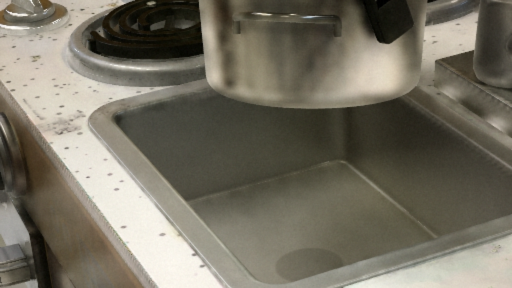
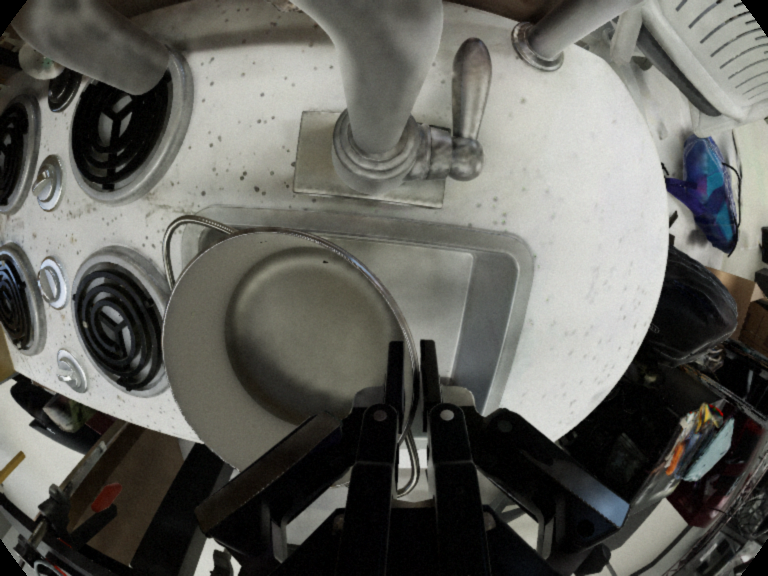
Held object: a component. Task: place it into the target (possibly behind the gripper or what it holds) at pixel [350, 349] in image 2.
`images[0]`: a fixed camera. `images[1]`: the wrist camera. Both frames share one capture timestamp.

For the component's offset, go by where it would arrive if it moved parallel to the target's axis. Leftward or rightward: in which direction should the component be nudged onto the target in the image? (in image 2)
Rightward

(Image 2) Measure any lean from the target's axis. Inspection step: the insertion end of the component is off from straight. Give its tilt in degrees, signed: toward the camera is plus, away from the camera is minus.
-7.1°

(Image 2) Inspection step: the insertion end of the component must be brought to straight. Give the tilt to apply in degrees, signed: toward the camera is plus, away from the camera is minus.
7.1°

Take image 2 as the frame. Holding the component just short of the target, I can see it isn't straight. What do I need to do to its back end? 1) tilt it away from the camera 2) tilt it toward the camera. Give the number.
1

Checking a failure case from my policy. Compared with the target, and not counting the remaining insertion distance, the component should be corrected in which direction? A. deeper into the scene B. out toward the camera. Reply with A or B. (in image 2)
A

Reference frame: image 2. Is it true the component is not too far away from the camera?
Yes

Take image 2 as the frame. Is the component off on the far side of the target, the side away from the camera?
No

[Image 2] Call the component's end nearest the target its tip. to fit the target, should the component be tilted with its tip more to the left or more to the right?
left

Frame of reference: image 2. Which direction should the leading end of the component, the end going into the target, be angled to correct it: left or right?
left

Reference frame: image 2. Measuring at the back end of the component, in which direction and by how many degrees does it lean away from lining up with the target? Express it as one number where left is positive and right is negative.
+10.6°
